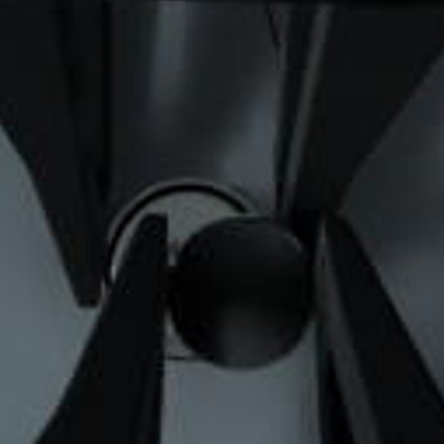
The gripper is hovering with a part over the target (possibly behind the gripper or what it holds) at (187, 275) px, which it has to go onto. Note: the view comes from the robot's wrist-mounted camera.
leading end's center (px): (240, 287)
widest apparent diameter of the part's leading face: 153 px
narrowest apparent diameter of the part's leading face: 146 px
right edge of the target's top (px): (265, 274)
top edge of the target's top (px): (188, 193)
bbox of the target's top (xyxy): [110, 194, 264, 358]
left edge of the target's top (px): (109, 275)
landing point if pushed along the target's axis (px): (233, 260)
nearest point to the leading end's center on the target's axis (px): (184, 304)
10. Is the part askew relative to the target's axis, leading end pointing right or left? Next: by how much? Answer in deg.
Unclear from this view: somewhere between 27.0° left and 15.0° right. A closer look or another angle would help.
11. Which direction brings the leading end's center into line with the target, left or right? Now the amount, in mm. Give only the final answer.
left, 7.5 mm
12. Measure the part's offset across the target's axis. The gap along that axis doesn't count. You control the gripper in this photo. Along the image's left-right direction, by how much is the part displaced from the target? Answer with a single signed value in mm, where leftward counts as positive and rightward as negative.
-7.5 mm
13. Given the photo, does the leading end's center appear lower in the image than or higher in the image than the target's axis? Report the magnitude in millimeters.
higher, 2.2 mm
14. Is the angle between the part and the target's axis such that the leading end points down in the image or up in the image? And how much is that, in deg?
Can't tell exactly from this view: somewhere between 13.0° up and 26.0° down. A closer look or another angle would help.
